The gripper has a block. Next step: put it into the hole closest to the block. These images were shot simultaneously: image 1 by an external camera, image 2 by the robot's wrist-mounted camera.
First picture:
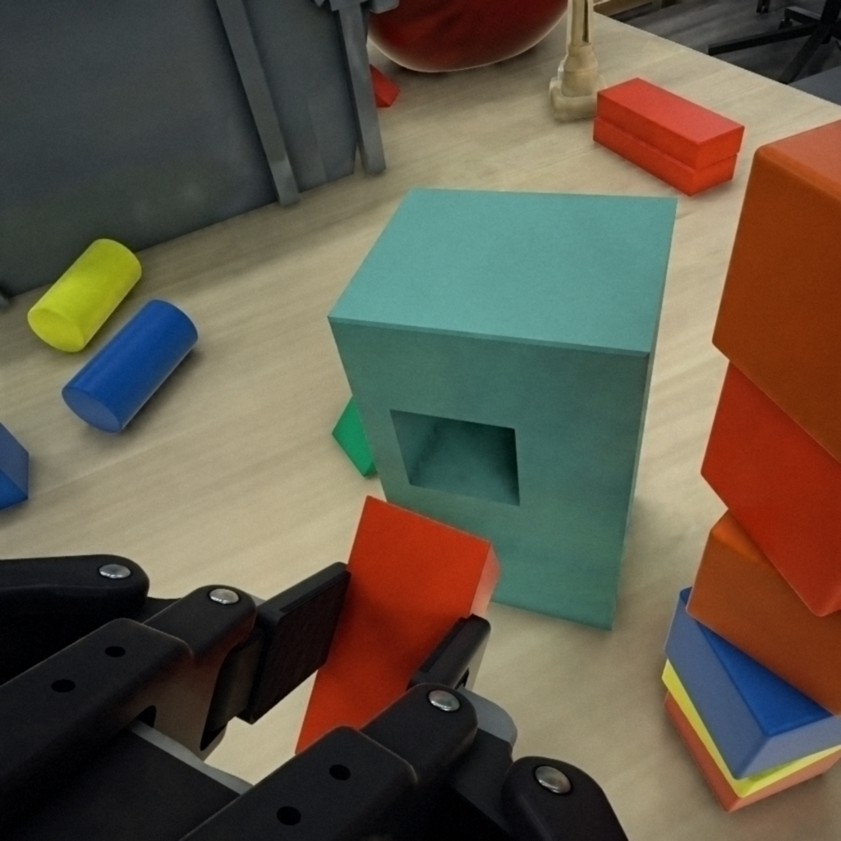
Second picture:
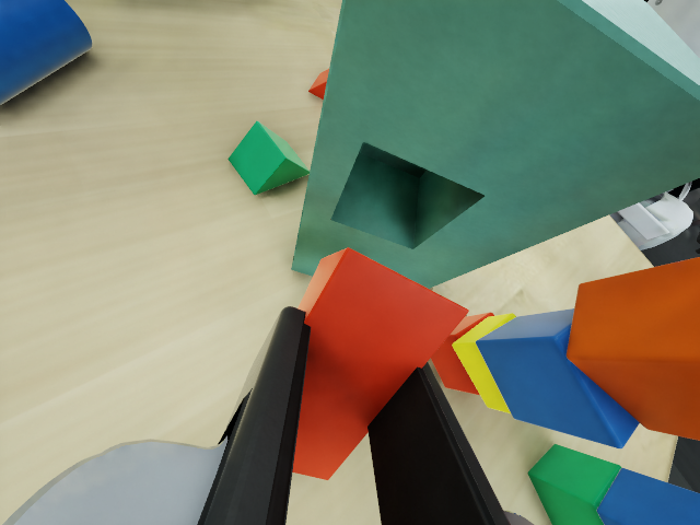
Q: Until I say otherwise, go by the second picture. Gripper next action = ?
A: Swing the block's back end 14° to the right and 13° nearer to the camera, pivoting on its leading end. Roll it 5° anticlockwise, as seen from its back end. Shift the block 0.6 mm to the right and 3.8 mm nearer to the camera. Then guide it straight in.
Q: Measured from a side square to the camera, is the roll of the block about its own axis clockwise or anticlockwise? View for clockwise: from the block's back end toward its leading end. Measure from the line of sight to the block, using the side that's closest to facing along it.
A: Clockwise
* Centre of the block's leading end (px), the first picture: (437, 534)
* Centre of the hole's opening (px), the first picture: (457, 459)
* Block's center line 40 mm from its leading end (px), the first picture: (365, 705)
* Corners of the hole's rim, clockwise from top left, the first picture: (389, 409), (514, 428), (520, 506), (409, 484)
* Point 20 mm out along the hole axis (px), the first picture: (431, 526)
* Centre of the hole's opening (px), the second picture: (394, 209)
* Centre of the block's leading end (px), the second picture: (382, 279)
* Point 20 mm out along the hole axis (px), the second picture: (385, 275)
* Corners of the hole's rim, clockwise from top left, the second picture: (363, 141), (485, 195), (413, 249), (330, 219)
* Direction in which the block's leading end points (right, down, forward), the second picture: [0.40, -0.90, 0.17]
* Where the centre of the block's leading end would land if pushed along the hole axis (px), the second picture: (391, 218)
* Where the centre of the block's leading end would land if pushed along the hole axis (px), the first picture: (462, 469)
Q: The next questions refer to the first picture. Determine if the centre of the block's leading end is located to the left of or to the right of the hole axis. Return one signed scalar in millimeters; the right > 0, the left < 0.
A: 2.0
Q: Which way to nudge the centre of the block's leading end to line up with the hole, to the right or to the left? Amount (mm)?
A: Left, 2.0 mm
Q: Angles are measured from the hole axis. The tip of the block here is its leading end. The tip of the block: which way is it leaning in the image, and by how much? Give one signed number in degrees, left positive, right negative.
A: -2°
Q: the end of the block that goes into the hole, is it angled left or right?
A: right
